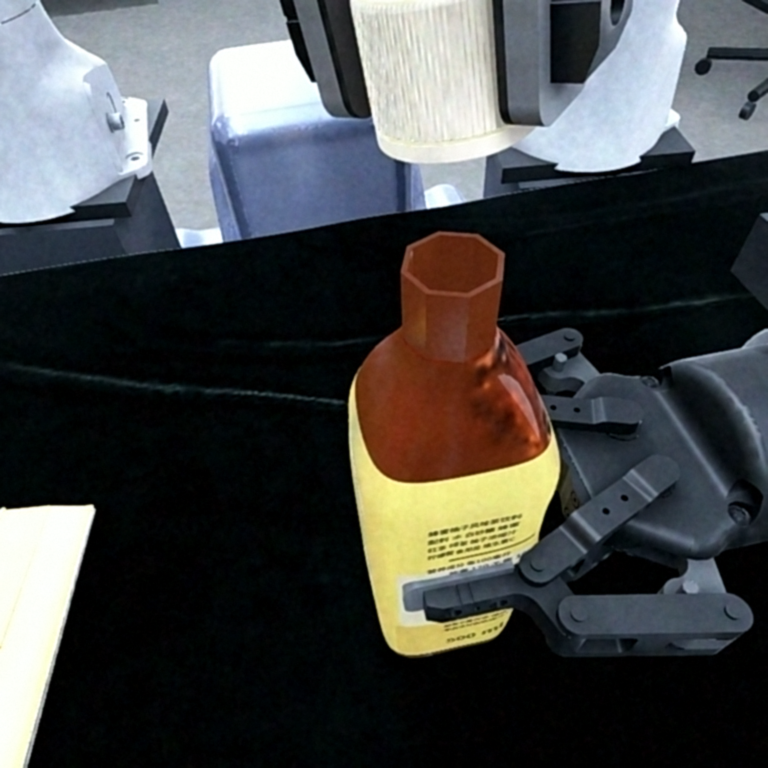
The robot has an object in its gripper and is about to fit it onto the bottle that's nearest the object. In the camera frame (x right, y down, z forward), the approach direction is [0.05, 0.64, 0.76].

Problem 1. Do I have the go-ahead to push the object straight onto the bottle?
Not yet. Swing the object's back end 9° right and 5° closer to the camera, pivoting on its leading end. Then push it straight on.
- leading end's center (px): (458, 130)
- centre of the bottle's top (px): (453, 262)
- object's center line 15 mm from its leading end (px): (448, 42)
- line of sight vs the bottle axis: 52°
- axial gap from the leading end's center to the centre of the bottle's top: 31 mm
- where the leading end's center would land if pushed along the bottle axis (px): (452, 262)
